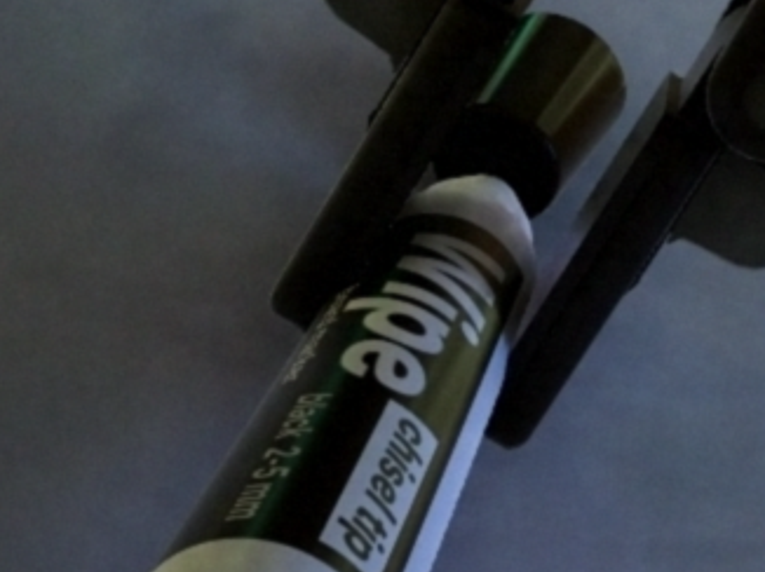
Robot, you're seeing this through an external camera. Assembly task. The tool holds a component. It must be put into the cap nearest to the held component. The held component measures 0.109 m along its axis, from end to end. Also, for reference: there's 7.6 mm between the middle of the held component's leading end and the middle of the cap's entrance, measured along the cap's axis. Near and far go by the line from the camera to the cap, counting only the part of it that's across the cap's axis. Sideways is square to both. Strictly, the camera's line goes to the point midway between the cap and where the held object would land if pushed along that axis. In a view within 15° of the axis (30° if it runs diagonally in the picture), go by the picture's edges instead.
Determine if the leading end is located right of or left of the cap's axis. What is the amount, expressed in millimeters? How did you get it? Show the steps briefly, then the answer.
Leading end at (484, 207), cap at (494, 166)
Gap along the axis ≈ 7.6 mm
Pushed straight in, it lands at (506, 174)
Its miss has a component of 14.5 px right
Scale that way ≈ 8.43 px/mm
Offset = 14.5 / 8.43 = 1.7 mm
Final answer: Right, 1.7 mm
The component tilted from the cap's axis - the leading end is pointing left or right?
Left
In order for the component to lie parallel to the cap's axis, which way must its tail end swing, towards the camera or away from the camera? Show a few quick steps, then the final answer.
Leading end at (484, 207)
50 mm back along its center line: (385, 400)
If it were straight, that would be at (299, 481)
The difference has a component of 99.4 px towards the camera
At about 7.63 px/mm, that's 99.4 / 7.63 = 13.0 mm
Its tail end leans asin(13.0 / 50) = 15° that way, so its leading end points away from the camera
Final answer: Away
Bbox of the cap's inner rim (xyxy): [436, 112, 552, 218]
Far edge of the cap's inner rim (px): (467, 206)
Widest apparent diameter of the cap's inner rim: 124 px
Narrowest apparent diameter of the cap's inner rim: 98 px
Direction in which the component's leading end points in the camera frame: [0.06, -0.36, 0.93]
